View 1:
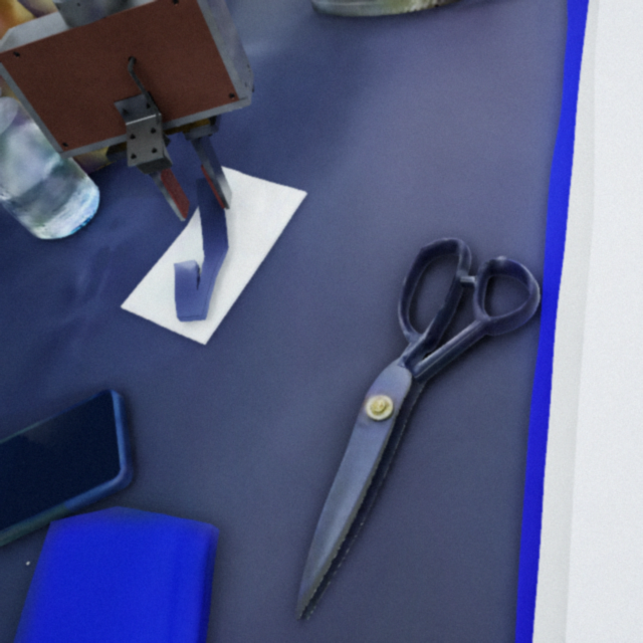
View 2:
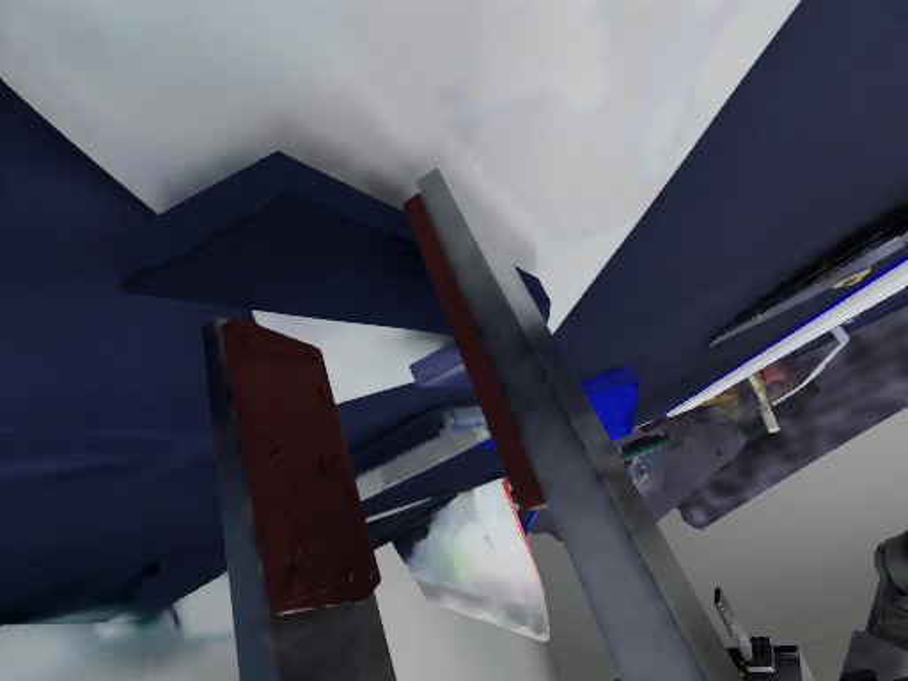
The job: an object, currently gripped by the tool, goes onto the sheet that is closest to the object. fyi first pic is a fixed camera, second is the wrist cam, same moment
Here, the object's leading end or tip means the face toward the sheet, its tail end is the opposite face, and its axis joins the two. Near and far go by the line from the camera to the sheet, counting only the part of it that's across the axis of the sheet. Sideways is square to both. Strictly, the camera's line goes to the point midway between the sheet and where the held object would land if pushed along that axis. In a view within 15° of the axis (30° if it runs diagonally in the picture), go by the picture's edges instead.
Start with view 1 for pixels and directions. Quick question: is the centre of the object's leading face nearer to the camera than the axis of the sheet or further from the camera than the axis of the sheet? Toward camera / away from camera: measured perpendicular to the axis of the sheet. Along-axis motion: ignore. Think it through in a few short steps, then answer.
View 1: leading end at [205, 246], sheet at [213, 244]
View 2: leading end at [455, 313], sheet at [439, 271]
Let g be the gap along the axis, d the offset away from view 1's camera, and s the offset to the right in view 1
s ≈ -5.9 mm
In view 1 it looks 2.7 mm out along the axis: 0.78 g + 0.63 d = 2.7
In view 2 it looks 10.6 mm out along the axis: 0.9 g - 0.31 d - 0.32 s = 10.6
Solving: g = 7.8 mm, d = -5.4 mm
=> Nearer

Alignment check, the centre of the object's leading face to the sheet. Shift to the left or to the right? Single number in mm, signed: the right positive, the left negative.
5.9

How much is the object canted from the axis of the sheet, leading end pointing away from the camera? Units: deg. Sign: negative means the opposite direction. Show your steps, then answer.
If it were straight, the object would be seen about 51° from end-on
It's seen about 48° from end-on
Its tail end leans 51 - 48 = 3° nearer to the camera, so its leading end points further from the camera
=> 3

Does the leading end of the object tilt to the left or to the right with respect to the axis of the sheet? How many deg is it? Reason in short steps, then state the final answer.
Leading end at [205, 246]
10 mm back along its center line: [200, 238]
If it were straight, that would be at [200, 237]
The difference has a component of 0.3 px to the right
At about 1.25 px/mm, that's 0.3 / 1.25 = 0.2 mm
Its tail end leans asin(0.2 / 10) = 1° that way, so its leading end points to the left
=> Left, 1 degree
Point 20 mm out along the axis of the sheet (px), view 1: [202, 228]
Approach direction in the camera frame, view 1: [0.32, 0.55, 0.77]
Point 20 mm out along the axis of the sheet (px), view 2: [470, 349]
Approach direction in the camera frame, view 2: [-0.33, -0.89, 0.32]
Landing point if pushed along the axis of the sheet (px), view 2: [444, 285]
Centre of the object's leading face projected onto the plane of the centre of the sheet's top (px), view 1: [210, 252]
